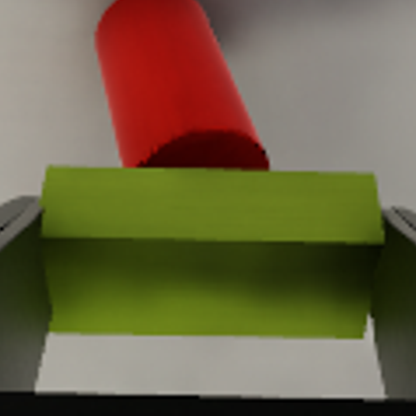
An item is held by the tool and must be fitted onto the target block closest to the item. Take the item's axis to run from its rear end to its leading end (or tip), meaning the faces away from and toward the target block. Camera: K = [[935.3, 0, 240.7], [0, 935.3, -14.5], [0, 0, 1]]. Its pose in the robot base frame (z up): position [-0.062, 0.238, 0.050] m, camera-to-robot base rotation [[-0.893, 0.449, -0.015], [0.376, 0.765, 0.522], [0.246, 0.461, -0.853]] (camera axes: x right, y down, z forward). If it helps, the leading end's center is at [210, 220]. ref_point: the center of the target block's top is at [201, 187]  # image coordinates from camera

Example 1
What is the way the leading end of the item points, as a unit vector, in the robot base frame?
[-0.29, -0.08, -0.95]
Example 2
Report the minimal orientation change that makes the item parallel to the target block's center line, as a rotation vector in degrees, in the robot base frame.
[4, -17, 0]
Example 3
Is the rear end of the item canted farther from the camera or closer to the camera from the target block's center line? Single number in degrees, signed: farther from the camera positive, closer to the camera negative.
+8
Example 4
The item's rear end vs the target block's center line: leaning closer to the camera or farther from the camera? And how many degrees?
farther, 8 degrees
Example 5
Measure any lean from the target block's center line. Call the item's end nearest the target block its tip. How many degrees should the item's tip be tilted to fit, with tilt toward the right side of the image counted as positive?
-16°
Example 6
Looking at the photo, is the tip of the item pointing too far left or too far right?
It's pointing too far right.
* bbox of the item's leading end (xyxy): [46, 164, 375, 269]
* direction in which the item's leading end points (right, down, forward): [-0.01, -0.63, 0.78]
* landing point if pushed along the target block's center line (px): [199, 187]
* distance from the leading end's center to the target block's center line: 0 mm
